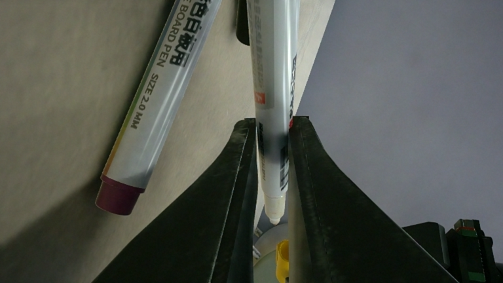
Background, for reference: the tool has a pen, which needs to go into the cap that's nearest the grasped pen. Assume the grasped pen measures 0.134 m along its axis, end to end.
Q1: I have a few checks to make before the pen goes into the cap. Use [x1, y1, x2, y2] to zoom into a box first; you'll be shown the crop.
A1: [230, 180, 330, 280]
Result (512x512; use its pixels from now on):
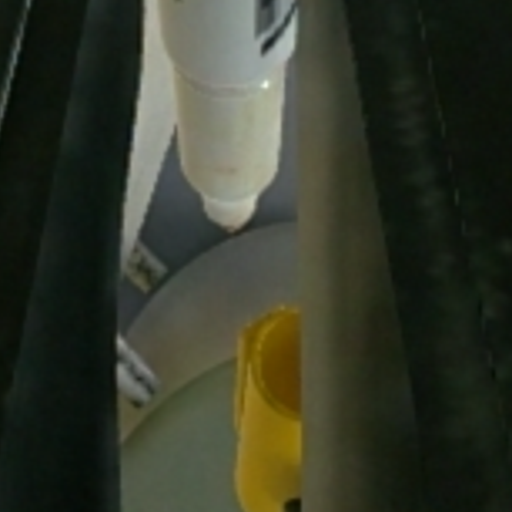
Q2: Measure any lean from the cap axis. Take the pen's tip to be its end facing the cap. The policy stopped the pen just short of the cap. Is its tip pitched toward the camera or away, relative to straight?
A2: Its tip is pitched toward the camera.
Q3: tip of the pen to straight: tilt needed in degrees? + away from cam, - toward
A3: +2°
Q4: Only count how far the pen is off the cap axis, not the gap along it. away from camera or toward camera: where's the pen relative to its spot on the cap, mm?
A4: away from camera, 6 mm
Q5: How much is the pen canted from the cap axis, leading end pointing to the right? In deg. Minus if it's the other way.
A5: 1
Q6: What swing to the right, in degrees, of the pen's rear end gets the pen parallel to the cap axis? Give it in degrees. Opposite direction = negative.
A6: 1
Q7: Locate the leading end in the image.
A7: (229, 225)
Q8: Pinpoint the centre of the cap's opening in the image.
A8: (310, 362)
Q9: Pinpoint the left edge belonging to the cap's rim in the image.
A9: (258, 356)
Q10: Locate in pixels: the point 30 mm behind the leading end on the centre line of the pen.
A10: (228, 53)
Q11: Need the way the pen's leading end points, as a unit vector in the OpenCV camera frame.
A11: [0.05, 0.60, 0.80]
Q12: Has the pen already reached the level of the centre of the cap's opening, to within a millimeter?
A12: No
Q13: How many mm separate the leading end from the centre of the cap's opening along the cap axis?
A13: 15 mm
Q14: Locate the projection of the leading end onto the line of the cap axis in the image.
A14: (318, 305)
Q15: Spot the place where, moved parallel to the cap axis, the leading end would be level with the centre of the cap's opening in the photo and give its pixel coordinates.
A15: (227, 286)
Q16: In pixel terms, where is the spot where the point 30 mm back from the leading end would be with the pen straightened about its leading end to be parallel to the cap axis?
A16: (233, 67)
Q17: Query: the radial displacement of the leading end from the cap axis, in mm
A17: 10 mm
